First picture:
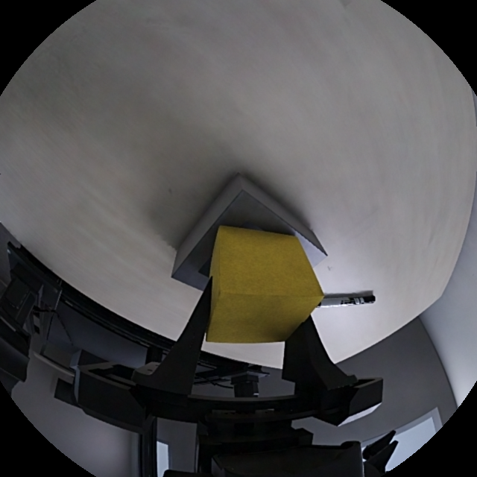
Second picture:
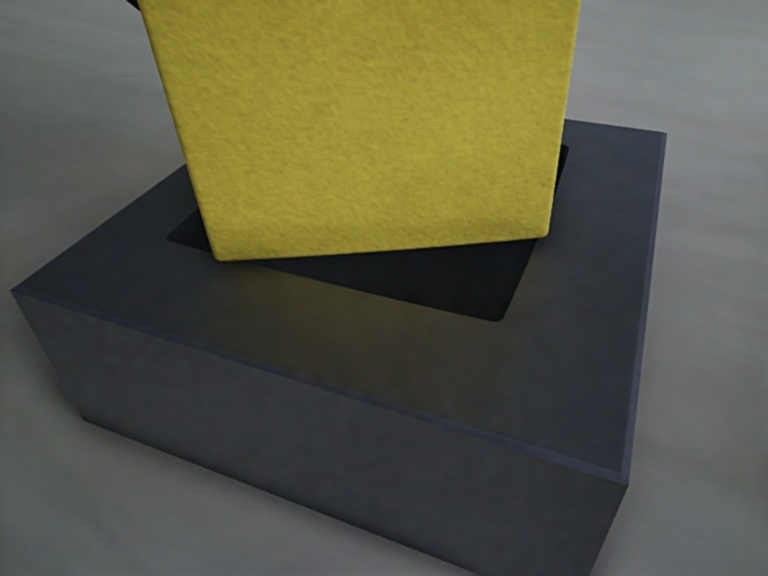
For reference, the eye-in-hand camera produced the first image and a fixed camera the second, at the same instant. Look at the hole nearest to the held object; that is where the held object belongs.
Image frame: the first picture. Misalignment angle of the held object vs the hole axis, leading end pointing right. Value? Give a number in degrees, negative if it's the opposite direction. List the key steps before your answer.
Leading end at [250, 260]
50 mm back along its center line: [258, 313]
If it were straight, that would be at [259, 313]
The difference has a component of 1.1 px left
At about 1.56 px/mm, that's 1.1 / 1.56 = 0.7 mm
Its back end leans asin(0.7 / 50) = 1° that way, so its leading end points right
So: 1

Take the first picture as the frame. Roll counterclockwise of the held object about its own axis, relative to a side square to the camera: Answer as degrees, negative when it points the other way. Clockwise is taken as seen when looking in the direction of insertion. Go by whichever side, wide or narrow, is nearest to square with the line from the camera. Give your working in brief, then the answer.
Across its leading end, its midline runs from [212, 256] to [284, 264]
Square to the camera, that would run from [212, 266] to [287, 254]
So it's rolled about 21° clockwise
So: -21

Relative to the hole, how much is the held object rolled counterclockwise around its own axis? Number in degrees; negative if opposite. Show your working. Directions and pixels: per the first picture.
Across its leading end, its midline runs from [212, 256] to [284, 264]
Matched to the hole, that would run from [218, 243] to [276, 274]
So it's rolled about 26° counterclockwise
So: 26

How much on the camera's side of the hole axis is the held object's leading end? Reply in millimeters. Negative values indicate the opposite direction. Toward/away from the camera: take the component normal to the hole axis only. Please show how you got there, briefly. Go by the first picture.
The first picture: leading end at [250, 260], hole at [250, 265]
The second picture: leading end at [373, 171], hole at [386, 188]
Let g be the gap along the axis, d the offset away from the first picture's camera, and s the offset to the right in the first picture
s ≈ 0.1 mm
In the first picture it looks -4.2 mm out along the axis: 0.72 g + 0.69 d = -4.2
In the second picture it looks 3.7 mm out along the axis: 0.86 g - 0.46 d + 0.21 s = 3.7
Solving: g = 0.7 mm, d = -6.8 mm
So: 6.8
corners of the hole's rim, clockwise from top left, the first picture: [245, 218], [303, 257], [254, 297], [196, 272]
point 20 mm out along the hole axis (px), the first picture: [254, 283]
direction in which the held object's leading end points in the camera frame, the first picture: [-0.06, -0.60, 0.80]
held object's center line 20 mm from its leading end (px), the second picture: [368, 81]
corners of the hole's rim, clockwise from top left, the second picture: [158, 240], [318, 107], [572, 145], [505, 327]
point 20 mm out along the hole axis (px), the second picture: [384, 96]
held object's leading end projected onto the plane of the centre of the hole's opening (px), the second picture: [373, 174]
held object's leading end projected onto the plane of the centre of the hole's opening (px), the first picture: [250, 259]

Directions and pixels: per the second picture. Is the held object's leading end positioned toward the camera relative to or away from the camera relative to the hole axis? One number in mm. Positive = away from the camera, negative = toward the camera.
6.2

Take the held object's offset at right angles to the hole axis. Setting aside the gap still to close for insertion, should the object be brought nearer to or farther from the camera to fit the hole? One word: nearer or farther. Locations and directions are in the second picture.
nearer
